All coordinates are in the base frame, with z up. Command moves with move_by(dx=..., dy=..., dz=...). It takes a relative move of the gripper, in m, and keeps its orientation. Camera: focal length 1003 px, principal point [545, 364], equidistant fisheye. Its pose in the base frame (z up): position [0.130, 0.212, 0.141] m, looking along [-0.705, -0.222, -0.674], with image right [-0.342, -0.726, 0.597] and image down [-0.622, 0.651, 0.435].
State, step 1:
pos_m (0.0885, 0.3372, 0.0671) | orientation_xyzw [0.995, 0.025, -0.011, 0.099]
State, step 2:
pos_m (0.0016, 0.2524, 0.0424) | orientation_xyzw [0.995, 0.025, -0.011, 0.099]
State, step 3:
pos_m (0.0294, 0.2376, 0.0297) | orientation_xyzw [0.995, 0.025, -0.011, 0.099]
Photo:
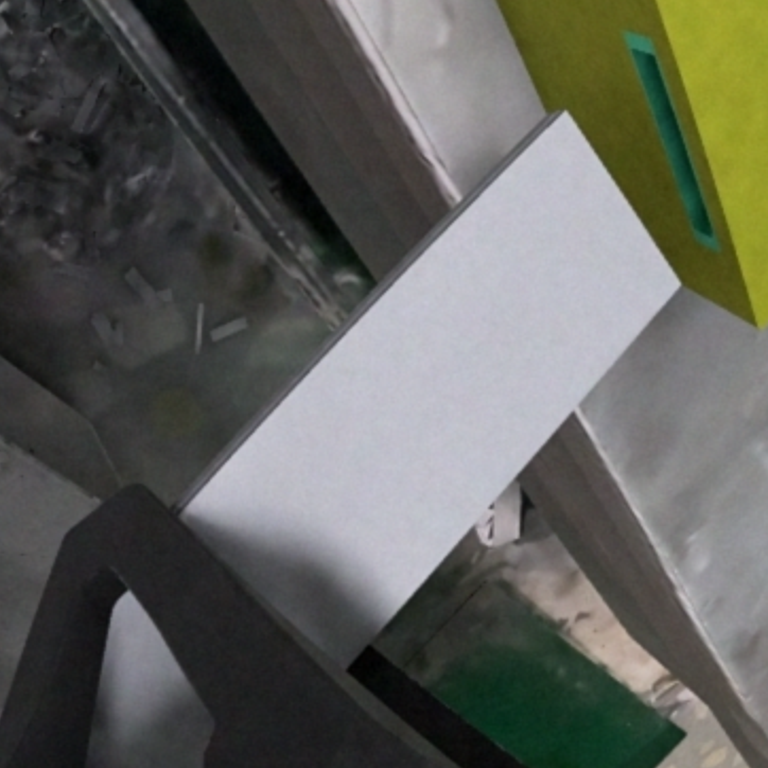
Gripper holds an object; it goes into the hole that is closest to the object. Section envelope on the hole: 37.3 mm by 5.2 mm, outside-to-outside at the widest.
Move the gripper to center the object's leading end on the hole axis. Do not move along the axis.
move_by(dx=0.0032, dy=0.0000, dz=0.0029)
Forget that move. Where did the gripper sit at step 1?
(0.0885, 0.3372, 0.0671)
